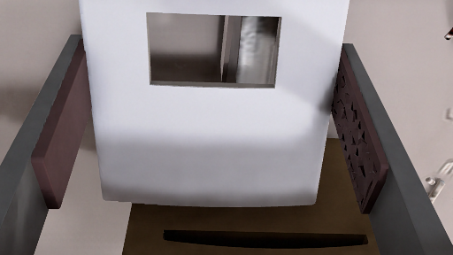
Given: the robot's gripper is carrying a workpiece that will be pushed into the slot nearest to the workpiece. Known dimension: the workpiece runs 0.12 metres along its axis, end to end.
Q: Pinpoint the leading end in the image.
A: (209, 202)
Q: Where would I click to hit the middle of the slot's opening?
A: (266, 240)
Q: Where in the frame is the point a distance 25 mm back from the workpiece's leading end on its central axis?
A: (211, 145)
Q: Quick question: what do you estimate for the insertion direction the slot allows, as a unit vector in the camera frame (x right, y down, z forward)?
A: [-0.05, 0.77, 0.64]
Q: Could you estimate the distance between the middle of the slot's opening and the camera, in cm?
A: 18.3 cm
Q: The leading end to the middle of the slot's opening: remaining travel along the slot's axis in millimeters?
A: 16 mm
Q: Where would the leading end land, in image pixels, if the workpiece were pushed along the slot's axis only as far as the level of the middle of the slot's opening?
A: (208, 229)
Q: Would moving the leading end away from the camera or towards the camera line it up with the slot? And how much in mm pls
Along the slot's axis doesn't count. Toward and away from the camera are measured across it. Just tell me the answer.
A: 2 mm towards
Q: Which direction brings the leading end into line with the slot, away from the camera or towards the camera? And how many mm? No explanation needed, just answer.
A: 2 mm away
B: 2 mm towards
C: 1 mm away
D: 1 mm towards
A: B
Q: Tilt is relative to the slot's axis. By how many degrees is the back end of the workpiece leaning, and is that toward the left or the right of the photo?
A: 2°, toward the left.
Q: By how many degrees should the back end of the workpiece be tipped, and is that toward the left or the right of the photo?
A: 2°, toward the right.
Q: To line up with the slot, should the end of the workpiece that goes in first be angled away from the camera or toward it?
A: away
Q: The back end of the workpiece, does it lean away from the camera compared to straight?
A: Yes
